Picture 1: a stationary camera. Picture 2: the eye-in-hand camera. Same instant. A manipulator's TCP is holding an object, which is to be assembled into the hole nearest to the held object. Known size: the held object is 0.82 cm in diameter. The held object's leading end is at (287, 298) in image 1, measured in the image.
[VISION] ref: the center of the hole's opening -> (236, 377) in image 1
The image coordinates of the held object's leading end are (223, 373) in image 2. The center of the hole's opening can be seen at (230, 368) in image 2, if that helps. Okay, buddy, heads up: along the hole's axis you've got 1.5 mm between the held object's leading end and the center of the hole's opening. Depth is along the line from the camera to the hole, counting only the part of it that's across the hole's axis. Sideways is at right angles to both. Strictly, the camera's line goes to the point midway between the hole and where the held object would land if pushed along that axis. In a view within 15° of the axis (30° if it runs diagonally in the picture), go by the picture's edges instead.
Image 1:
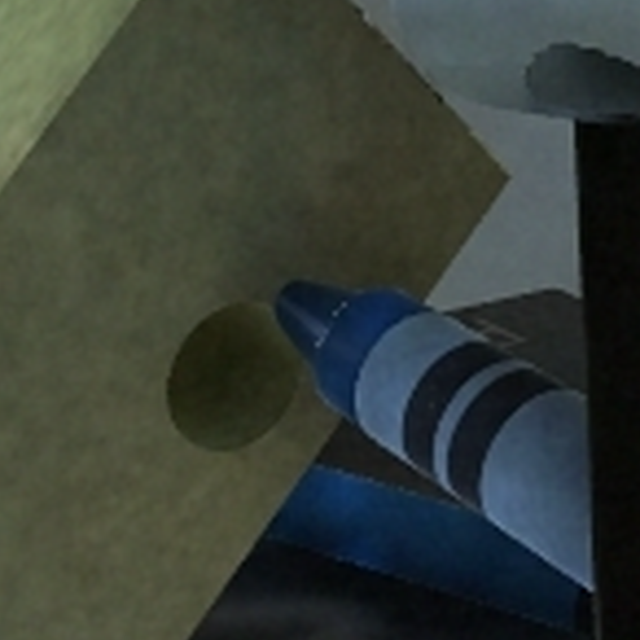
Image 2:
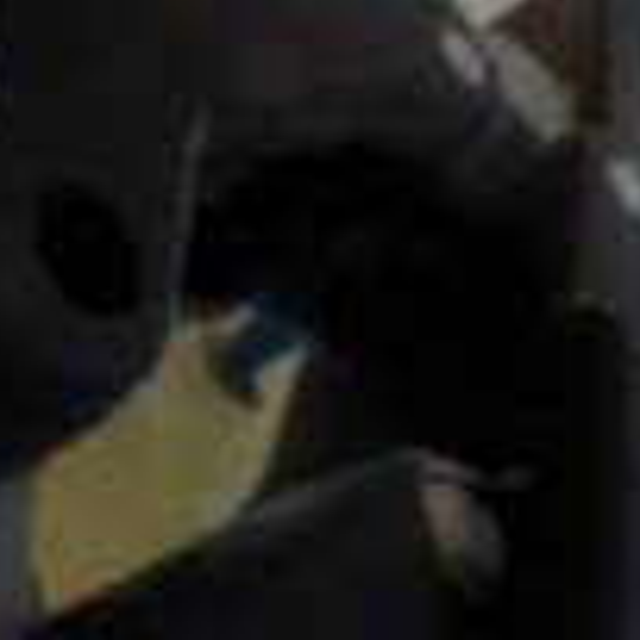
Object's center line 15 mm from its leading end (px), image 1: (436, 394)
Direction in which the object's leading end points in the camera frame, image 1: [-0.60, -0.41, 0.69]
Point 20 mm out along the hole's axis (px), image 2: (371, 251)
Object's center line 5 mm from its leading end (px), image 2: (259, 341)
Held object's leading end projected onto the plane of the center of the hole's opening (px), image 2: (212, 382)
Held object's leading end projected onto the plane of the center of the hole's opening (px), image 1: (274, 290)

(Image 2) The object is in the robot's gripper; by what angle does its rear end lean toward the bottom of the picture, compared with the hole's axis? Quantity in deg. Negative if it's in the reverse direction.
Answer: -2

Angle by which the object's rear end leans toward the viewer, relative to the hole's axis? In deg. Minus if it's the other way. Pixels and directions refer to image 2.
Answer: -3

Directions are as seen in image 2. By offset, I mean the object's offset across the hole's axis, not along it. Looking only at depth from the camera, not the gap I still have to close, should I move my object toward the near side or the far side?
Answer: Toward the far side.

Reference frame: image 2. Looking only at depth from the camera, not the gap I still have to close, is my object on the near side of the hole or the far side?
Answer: It's on the near side.
